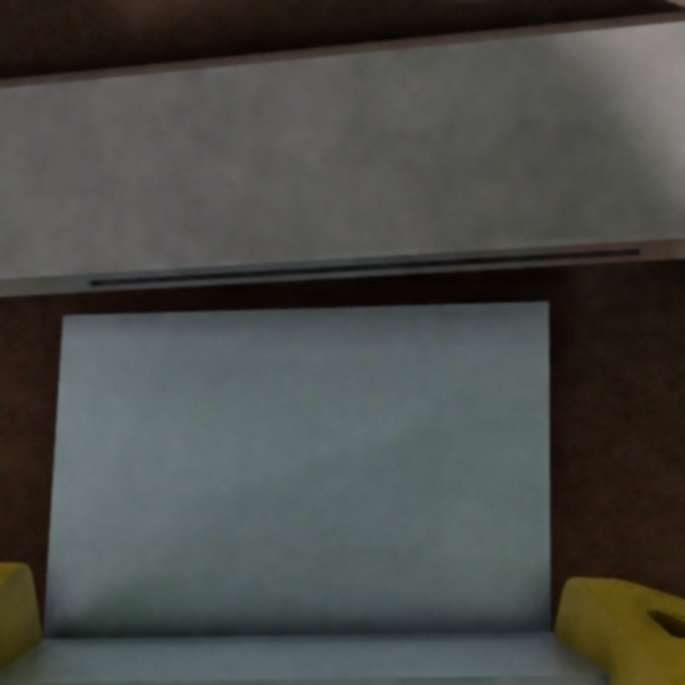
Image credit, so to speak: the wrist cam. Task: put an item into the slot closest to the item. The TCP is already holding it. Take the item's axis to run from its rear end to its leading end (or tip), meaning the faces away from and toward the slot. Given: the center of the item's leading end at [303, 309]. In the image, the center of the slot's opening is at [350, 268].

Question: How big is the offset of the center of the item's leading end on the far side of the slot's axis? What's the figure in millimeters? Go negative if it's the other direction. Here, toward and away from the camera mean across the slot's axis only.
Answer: 10.8
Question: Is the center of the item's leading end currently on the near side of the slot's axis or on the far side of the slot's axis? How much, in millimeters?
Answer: far side, 10.8 mm
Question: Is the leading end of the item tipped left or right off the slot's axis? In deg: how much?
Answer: 0°
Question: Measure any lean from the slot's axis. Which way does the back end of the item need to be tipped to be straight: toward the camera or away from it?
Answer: The back end needs to be tipped toward the camera.
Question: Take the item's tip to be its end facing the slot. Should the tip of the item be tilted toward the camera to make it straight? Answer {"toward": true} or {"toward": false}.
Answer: {"toward": false}
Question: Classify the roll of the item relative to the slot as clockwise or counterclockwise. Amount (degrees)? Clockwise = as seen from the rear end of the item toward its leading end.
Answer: clockwise, 8°
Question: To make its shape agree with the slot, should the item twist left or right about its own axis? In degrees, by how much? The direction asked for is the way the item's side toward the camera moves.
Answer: left, 8°
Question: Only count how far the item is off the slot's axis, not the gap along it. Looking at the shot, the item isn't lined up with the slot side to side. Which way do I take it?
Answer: Right
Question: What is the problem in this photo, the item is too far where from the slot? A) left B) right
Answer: A
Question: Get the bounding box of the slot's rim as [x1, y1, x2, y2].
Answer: [83, 248, 646, 286]
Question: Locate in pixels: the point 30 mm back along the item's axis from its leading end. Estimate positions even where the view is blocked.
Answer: [310, 576]
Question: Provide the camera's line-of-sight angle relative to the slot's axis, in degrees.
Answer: 75°
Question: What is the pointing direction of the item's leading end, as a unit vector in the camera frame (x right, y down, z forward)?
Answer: [-0.02, -0.99, 0.13]
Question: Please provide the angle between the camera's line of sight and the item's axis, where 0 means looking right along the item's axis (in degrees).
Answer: 81°
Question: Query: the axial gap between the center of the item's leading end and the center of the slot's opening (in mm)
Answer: 1.8 mm
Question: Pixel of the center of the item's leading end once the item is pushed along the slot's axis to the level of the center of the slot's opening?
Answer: [302, 294]
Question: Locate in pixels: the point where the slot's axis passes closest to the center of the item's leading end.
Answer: [351, 285]
